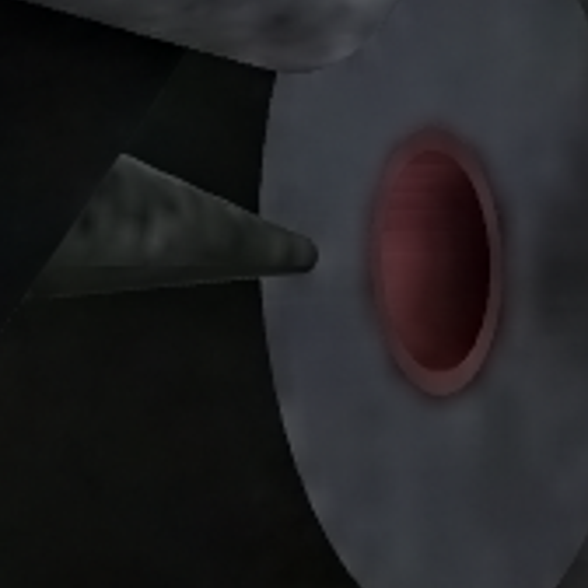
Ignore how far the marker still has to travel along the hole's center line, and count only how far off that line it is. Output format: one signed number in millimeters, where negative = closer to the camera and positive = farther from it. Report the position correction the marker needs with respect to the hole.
1.8
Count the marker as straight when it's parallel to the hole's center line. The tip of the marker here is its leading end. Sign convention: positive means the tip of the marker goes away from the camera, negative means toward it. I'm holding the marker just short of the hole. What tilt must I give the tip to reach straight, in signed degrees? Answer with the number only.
-9
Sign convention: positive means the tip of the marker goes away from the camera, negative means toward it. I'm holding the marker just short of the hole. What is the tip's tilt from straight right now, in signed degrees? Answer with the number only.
9
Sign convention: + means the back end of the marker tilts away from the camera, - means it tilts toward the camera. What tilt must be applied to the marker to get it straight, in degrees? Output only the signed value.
+9
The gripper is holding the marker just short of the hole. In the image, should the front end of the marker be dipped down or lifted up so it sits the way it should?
up
